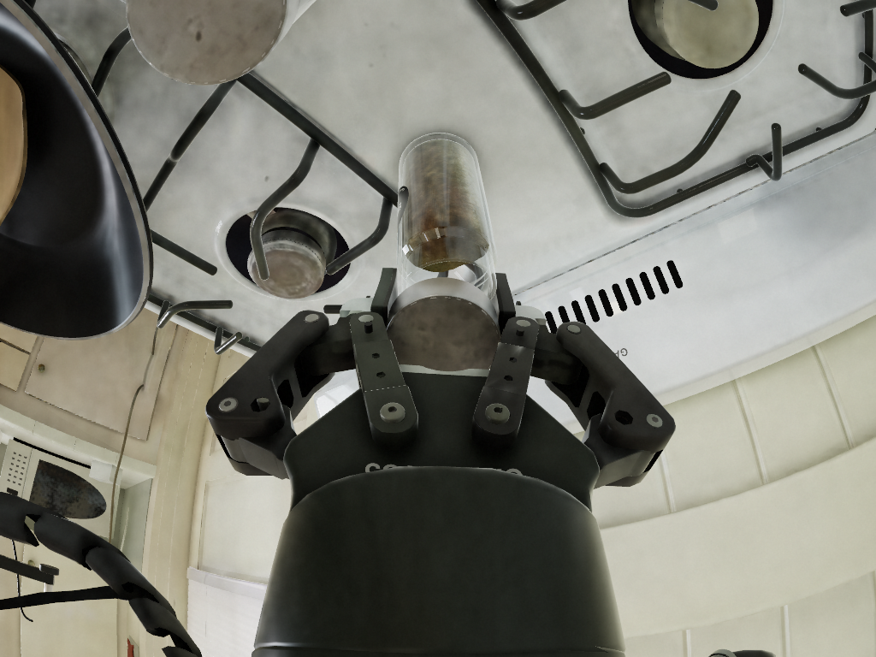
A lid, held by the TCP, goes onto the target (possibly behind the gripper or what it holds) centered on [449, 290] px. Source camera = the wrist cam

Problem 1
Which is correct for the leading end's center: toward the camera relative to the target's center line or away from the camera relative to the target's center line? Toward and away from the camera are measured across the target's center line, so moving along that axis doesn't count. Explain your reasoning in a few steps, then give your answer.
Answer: Leading end at [442, 325], target at [449, 290]
Gap along the axis ≈ 11.4 mm
Pushed straight on, it lands at [441, 302]
Its miss has a component of 11.4 px away from the camera
Scale that way ≈ 1.44 px/mm
Offset = 11.4 / 1.44 = 7.9 mm
Answer: away

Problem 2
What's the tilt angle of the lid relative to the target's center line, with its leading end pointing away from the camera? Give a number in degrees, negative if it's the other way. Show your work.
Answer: Leading end at [442, 325]
10 mm back along its center line: [442, 339]
If it were straight, that would be at [444, 346]
The difference has a component of 5.1 px toward the camera
At about 1.29 px/mm, that's 5.1 / 1.29 = 4.0 mm
Its tail end leans asin(4.0 / 10) = 24° that way, so its leading end points away from the camera
Answer: 24

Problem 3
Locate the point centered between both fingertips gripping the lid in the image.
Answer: [442, 285]

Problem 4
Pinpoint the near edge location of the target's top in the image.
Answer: [447, 258]

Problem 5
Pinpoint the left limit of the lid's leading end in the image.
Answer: [388, 328]
